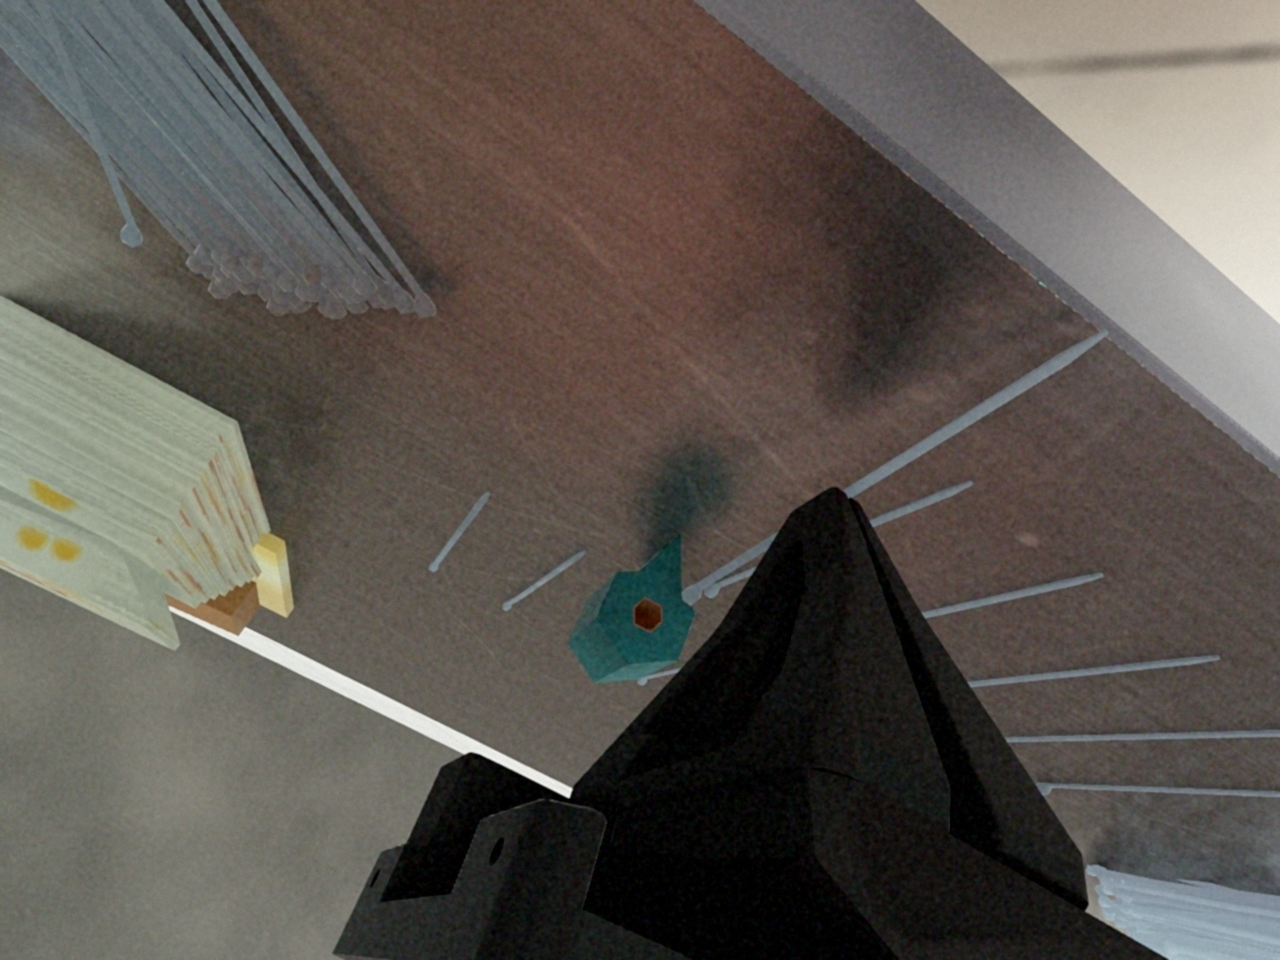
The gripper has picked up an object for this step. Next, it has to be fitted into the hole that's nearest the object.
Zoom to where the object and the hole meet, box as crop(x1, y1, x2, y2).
crop(620, 510, 780, 670)
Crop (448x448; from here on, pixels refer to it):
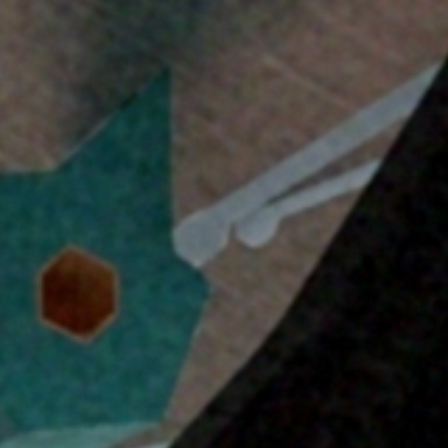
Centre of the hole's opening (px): (78, 293)
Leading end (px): (183, 247)
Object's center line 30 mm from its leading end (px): (381, 125)
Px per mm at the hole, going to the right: 8.8
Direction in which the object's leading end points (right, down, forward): [-0.52, 0.48, 0.71]
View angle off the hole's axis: 24°
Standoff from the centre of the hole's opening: 23.7 mm
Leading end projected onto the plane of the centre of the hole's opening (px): (101, 302)
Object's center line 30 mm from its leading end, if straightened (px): (318, 159)
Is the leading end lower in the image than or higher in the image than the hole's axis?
Lower
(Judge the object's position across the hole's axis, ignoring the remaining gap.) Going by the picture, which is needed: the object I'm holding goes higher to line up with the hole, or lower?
higher
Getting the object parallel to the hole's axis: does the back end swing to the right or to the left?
Left
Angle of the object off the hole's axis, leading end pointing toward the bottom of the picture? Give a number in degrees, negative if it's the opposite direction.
8
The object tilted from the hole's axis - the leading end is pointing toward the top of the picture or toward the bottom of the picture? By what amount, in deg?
Down, 8°
